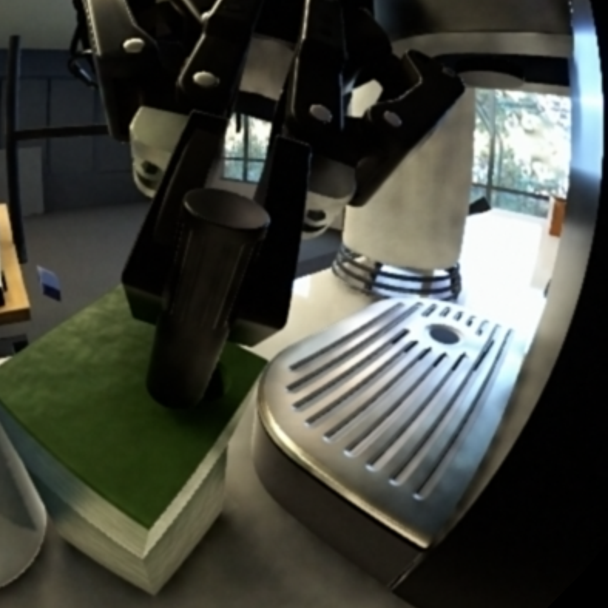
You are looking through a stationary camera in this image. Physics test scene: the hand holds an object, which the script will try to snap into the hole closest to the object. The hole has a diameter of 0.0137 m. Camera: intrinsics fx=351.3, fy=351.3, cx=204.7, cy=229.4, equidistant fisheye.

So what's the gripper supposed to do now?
Tilt the object's tail end 3.2° left, pivoting on its leading end. Move the object 5.2 mm right and 6.3 mm farther from the camera. Then push it straight in.

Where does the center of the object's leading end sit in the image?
(175, 384)

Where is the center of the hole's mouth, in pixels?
(201, 377)

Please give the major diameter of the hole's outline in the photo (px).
60 px

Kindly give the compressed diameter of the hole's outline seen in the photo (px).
46 px

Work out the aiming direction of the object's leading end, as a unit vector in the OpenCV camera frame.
[-0.22, 0.85, 0.48]

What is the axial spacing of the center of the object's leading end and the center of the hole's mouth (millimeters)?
3.3 mm

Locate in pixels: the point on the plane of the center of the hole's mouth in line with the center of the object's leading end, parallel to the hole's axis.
(173, 393)

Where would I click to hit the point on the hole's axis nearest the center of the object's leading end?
(204, 368)

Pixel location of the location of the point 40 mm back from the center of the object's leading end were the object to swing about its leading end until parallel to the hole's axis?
(208, 215)
